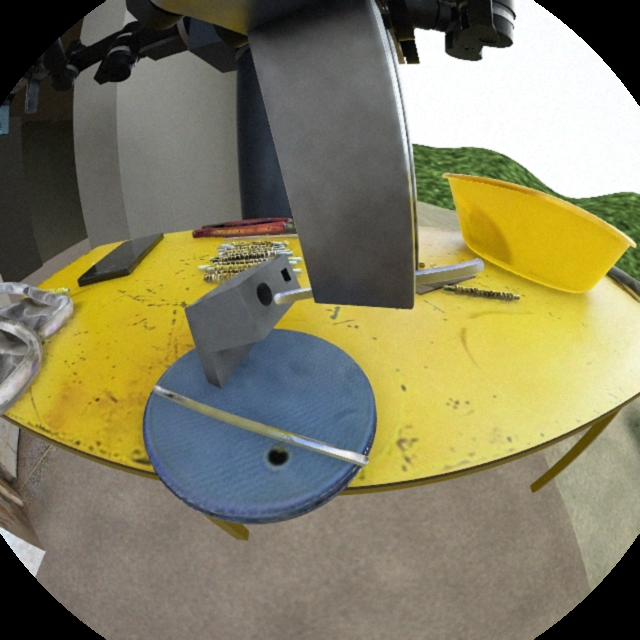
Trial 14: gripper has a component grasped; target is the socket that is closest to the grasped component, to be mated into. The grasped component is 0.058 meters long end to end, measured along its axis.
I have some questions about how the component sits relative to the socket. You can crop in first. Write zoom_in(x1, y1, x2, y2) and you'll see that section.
zoom_in(240, 260, 340, 360)
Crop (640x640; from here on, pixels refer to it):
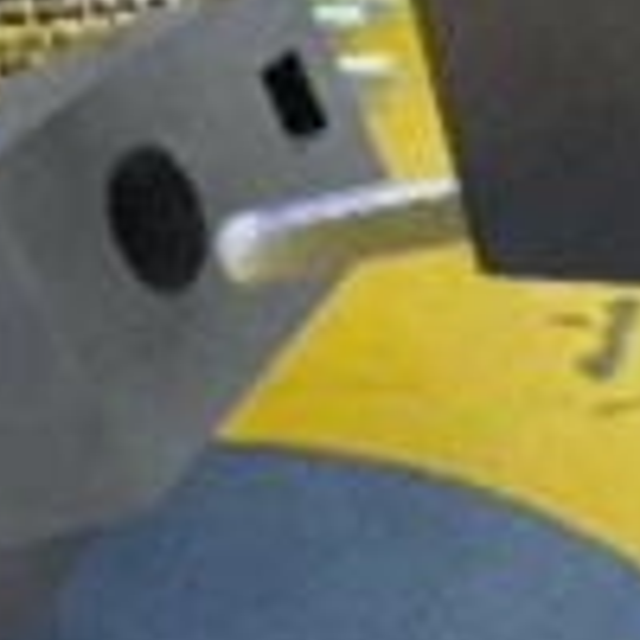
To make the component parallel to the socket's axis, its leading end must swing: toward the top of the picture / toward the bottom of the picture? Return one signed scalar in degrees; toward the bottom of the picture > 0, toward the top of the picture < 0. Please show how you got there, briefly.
Leading end at (231, 252)
10 mm back along its center line: (412, 220)
If it were straight, that would be at (414, 192)
The difference has a component of 25.4 px toward the bottom of the picture
At about 22.59 px/mm, that's 25.4 / 22.59 = 1.1 mm
Its back end leans asin(1.1 / 10) = 6° that way, so its leading end points toward the top of the picture
Answer: 6
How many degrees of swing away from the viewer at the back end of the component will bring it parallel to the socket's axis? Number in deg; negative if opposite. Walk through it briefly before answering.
If it were straight, the component would be seen about 58° from end-on
It's seen about 54° from end-on
Its back end leans 58 - 54 = 4° toward the viewer, so its leading end points away from the viewer
Answer: 4
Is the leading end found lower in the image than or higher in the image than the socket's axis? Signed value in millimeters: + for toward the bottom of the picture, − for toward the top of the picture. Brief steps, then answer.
Leading end at (231, 252), socket at (159, 219)
Gap along the axis ≈ 3.0 mm
Pushed straight in, it lands at (180, 269)
Its miss has a component of 54.4 px toward the bottom of the picture
Scale that way ≈ 20.88 px/mm
Offset = 54.4 / 20.88 = 2.6 mm
Answer: 2.6
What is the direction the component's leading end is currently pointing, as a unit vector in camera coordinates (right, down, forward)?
[-0.88, 0.10, 0.46]
